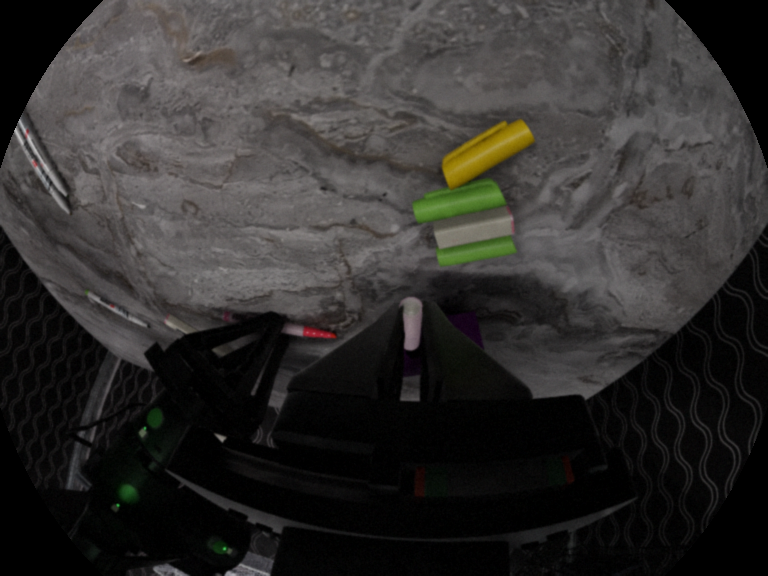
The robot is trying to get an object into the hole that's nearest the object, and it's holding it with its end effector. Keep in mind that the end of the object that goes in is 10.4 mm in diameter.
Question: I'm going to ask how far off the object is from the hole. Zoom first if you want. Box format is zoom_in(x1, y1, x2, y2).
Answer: zoom_in(360, 280, 460, 380)
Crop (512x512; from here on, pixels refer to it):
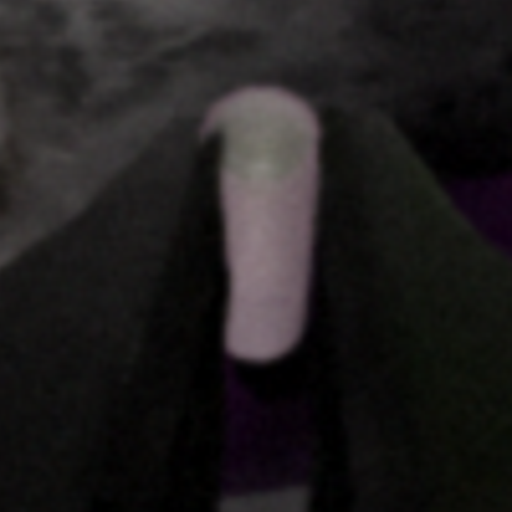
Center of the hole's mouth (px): [278, 354]
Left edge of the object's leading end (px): [210, 318]
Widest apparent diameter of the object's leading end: 94 px
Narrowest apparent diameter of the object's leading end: 86 px
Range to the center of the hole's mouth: 16.4 cm
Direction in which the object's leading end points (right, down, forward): [0.08, 0.54, 0.84]
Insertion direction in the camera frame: [0.08, 0.43, 0.90]

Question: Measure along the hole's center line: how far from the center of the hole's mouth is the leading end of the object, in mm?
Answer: Unclear from nearly end-on: probably 0 to 13 mm. A look from the side would settle it.
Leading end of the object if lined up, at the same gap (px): [280, 337]
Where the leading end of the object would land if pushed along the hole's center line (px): [256, 335]
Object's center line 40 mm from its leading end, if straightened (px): [264, 198]

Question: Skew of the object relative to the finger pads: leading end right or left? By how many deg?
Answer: Left, 0.1°

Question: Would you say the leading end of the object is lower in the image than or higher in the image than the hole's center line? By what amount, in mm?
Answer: Higher, 2 mm

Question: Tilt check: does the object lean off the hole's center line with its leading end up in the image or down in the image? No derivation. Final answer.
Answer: Down

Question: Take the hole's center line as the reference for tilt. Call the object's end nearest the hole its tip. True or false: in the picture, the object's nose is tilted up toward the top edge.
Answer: False

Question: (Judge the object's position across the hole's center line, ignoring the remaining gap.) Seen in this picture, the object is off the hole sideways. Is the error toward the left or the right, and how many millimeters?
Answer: Toward the left, 2 mm
